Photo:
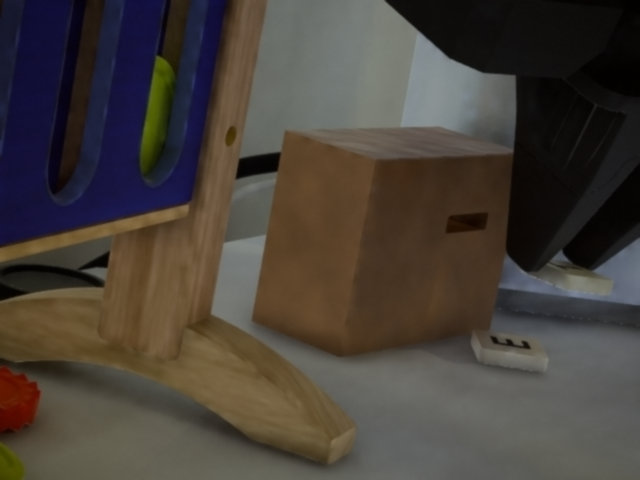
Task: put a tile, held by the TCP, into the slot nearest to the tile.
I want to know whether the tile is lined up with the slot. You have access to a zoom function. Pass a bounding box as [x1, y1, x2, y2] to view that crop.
[380, 110, 640, 370]
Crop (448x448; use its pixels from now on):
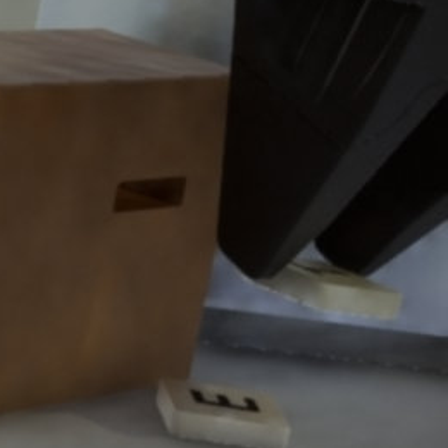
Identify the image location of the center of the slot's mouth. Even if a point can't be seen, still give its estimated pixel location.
(150,194)
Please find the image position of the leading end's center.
(276,267)
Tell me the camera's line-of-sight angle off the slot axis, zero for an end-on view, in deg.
58 deg
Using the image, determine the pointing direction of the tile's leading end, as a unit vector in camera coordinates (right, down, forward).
[-0.61, -0.27, 0.74]
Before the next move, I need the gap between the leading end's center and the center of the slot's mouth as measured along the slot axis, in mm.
24.8 mm
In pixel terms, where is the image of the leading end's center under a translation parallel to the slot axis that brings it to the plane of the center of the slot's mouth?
(152,224)
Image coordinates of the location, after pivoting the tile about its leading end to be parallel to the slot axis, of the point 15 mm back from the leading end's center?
(355,294)
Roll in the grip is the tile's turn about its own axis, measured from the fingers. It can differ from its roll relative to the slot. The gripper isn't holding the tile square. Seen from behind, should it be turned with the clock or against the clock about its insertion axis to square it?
It should be turned against the clock.
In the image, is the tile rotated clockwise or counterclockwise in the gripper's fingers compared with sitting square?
clockwise
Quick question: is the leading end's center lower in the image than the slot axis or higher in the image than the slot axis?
lower
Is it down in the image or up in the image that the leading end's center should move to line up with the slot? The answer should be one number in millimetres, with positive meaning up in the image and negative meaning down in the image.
4.6
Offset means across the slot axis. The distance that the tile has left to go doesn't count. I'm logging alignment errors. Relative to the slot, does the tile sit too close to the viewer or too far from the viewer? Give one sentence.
It sits too far from the viewer.
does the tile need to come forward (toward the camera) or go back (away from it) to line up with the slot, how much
forward, 3.5 mm
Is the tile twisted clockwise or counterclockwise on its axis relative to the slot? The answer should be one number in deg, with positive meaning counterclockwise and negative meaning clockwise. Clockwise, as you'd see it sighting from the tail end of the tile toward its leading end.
-6
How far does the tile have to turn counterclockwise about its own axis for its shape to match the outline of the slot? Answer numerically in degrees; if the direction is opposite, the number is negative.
6
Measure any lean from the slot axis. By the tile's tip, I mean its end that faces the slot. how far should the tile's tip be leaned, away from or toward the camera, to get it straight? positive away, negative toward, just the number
-12°
